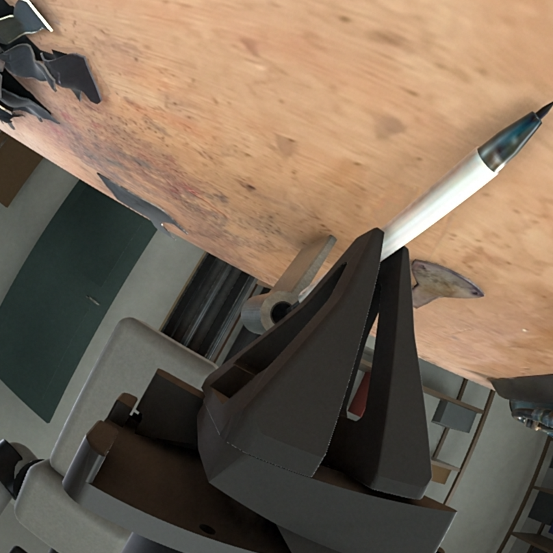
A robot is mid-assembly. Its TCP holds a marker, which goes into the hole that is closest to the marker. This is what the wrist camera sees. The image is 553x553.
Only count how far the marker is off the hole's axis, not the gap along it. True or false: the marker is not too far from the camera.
False

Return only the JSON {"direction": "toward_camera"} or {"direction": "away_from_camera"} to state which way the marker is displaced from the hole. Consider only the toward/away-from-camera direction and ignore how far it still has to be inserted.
{"direction": "away_from_camera"}

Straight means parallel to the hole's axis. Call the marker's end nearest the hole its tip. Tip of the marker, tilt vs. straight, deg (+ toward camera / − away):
6.9°

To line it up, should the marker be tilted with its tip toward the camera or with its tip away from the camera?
Tilt it 6.9° with its tip away from the camera.

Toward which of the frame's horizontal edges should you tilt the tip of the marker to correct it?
Toward the top edge

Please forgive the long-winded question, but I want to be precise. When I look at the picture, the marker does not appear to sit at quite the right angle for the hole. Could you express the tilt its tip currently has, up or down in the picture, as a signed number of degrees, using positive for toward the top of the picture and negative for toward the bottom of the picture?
-16.6°

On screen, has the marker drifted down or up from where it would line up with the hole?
Up

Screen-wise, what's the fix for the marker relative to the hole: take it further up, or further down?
Take it further down on the screen.
